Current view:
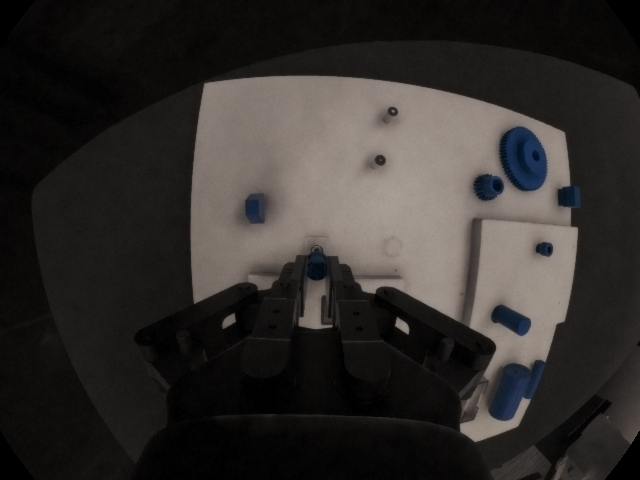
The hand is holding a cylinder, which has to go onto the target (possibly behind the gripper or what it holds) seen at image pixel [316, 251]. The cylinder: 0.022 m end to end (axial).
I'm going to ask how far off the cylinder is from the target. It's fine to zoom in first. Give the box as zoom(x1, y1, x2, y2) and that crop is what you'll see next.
zoom(250, 210, 350, 310)
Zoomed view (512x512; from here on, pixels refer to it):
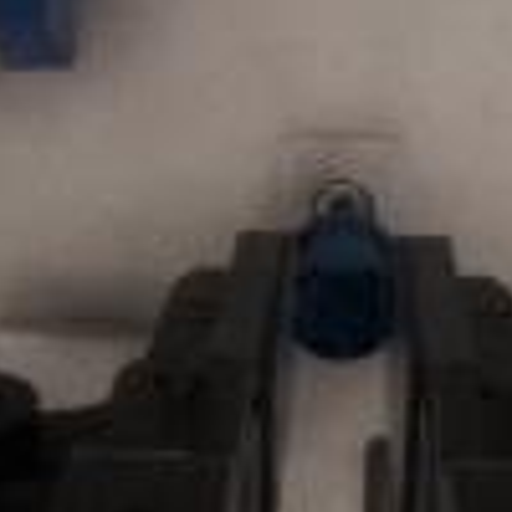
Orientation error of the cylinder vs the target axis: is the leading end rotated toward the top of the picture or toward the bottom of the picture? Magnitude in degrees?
14 deg up
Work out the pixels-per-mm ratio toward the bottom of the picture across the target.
7.5
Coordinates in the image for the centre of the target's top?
[342, 211]
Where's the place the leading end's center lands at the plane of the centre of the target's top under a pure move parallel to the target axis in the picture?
[342, 254]
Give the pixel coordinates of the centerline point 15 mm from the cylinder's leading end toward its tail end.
[340, 312]
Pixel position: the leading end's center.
[342, 261]
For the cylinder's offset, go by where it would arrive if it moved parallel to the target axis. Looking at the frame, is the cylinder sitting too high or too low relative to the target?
Too low
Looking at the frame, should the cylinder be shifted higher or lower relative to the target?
Higher
